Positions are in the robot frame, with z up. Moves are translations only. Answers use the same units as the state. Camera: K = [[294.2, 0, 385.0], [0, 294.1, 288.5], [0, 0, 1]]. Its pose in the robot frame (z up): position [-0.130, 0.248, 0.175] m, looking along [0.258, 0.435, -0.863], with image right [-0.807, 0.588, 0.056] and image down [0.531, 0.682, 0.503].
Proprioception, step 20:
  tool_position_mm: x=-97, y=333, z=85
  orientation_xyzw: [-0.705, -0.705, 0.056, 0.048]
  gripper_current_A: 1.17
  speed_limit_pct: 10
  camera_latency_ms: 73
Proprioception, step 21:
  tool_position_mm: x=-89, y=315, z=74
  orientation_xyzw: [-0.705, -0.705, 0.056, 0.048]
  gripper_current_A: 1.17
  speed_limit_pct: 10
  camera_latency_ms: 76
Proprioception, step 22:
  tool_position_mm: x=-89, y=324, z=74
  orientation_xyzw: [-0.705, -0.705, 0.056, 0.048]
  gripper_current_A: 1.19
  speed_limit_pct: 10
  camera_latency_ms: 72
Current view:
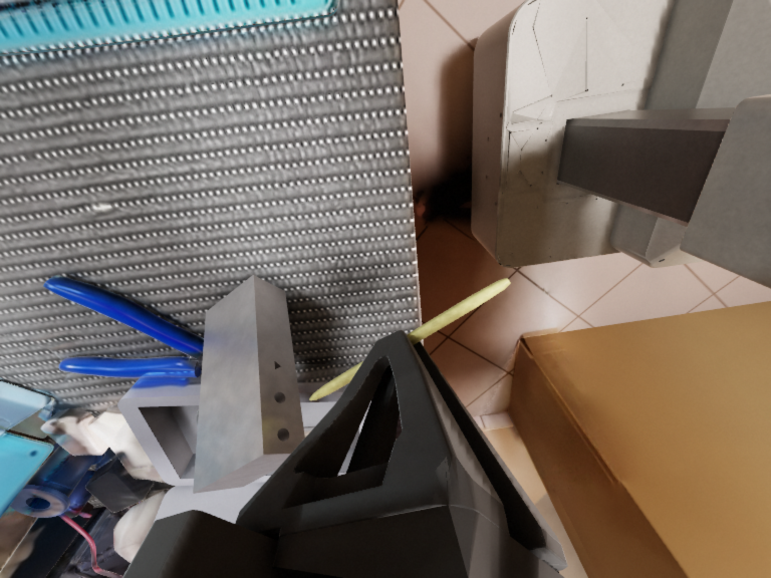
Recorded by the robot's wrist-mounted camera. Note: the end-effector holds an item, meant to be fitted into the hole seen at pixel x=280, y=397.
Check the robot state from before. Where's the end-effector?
x=-89, y=324, z=74

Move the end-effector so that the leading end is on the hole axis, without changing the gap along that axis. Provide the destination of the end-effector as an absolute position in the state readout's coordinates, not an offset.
x=-89, y=316, z=71

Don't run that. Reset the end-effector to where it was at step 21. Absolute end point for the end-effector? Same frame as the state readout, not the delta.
x=-89, y=315, z=74

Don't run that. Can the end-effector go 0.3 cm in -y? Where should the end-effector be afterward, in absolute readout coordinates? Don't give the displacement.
x=-89, y=321, z=74
